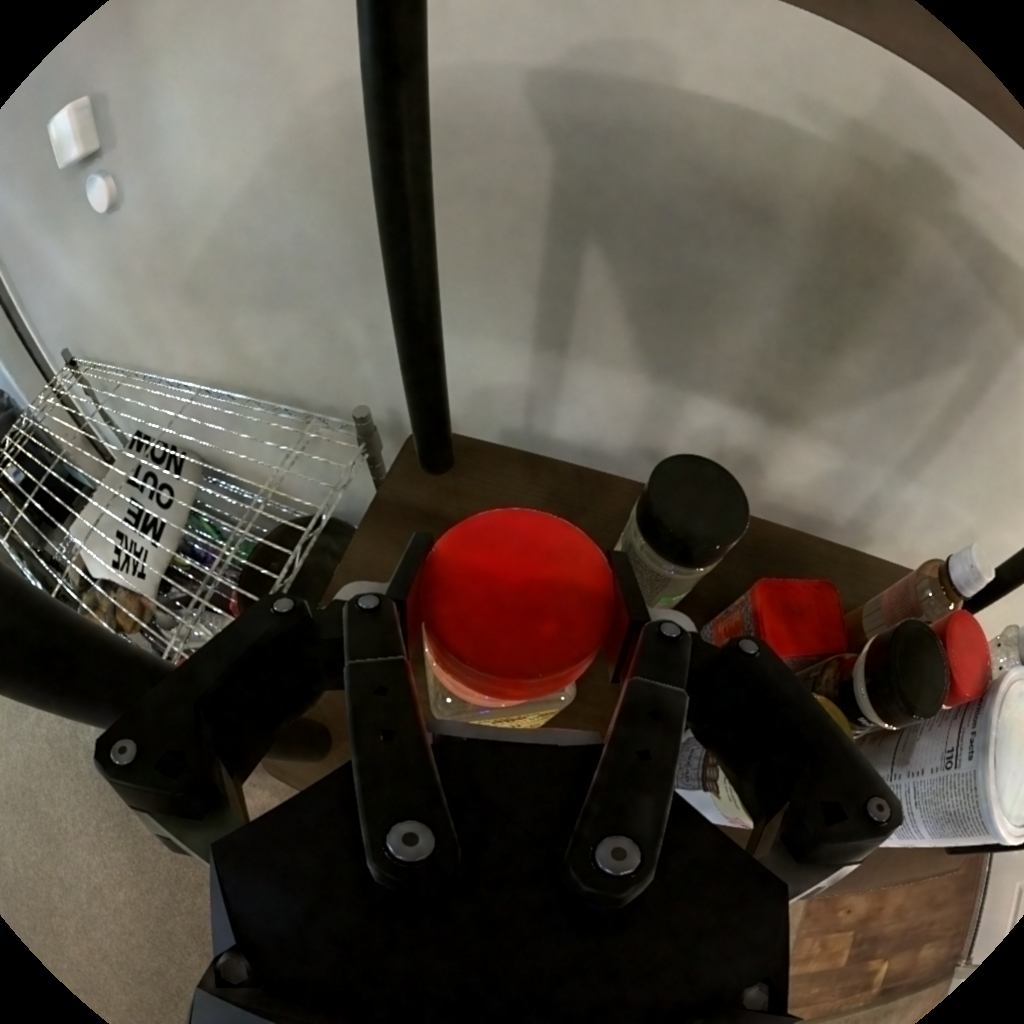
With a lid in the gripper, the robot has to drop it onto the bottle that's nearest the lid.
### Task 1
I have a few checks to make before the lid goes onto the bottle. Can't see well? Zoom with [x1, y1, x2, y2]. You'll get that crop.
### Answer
[380, 460, 680, 760]
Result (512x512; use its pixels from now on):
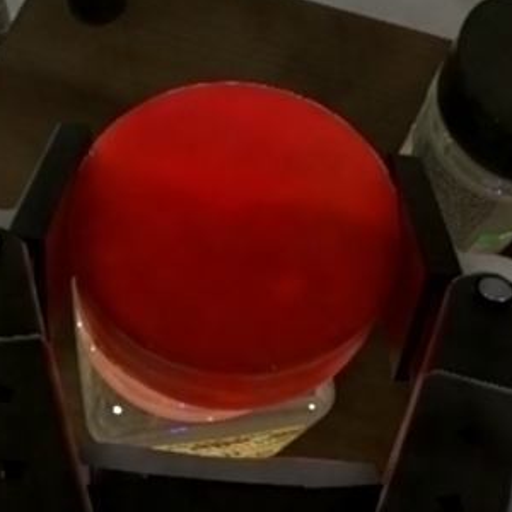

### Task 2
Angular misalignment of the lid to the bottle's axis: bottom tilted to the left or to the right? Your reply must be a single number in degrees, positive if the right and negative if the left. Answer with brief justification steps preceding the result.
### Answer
Bottom at (229, 265)
20 mm back along its center line: (238, 208)
If it were straight, that would be at (235, 224)
The difference has a component of 1.9 px to the right
At about 6.34 px/mm, that's 1.9 / 6.34 = 0.3 mm
Its top leans asin(0.3 / 20) = 1° that way, so its bottom points to the left
So: -1

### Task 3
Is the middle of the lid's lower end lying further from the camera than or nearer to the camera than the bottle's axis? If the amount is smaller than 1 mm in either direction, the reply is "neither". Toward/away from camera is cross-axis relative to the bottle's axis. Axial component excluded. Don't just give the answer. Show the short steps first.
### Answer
Bottom at (229, 265), bottle at (198, 298)
Gap along the axis ≈ 24.4 mm
Pushed straight on, it lands at (223, 302)
Its miss has a component of 1.3 px nearer to the camera
Scale that way ≈ 4.52 px/mm
Offset = 1.3 / 4.52 = 0.3 mm
So: neither

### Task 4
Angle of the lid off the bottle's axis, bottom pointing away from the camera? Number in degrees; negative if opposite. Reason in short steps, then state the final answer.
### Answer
Bottom at (229, 265)
20 mm back along its center line: (238, 208)
If it were straight, that would be at (235, 224)
The difference has a component of 16.1 px further from the camera
At about 5.82 px/mm, that's 16.1 / 5.82 = 2.8 mm
Its top leans asin(2.8 / 20) = 8° that way, so its bottom points nearer to the camera
So: -8

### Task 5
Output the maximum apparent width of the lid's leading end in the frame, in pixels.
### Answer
302 px

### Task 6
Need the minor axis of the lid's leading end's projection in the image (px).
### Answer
267 px

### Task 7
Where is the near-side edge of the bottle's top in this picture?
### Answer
(186, 421)

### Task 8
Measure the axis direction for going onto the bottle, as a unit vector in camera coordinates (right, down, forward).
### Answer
[-0.04, 0.53, 0.85]

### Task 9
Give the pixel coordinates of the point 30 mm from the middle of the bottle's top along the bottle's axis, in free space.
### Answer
(200, 250)

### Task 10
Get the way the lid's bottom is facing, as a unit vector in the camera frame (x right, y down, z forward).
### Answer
[-0.07, 0.64, 0.76]
